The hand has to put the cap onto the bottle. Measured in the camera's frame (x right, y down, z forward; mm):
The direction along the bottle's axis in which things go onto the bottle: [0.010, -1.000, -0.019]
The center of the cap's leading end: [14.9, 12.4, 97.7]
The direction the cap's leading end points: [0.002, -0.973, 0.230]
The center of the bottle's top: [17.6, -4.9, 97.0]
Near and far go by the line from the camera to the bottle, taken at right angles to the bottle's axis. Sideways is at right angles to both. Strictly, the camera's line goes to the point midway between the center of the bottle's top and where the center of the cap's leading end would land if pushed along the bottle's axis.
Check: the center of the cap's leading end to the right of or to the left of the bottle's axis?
left
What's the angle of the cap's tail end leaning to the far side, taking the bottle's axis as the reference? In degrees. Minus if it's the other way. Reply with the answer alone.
-14
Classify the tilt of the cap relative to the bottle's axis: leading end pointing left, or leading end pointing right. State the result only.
left
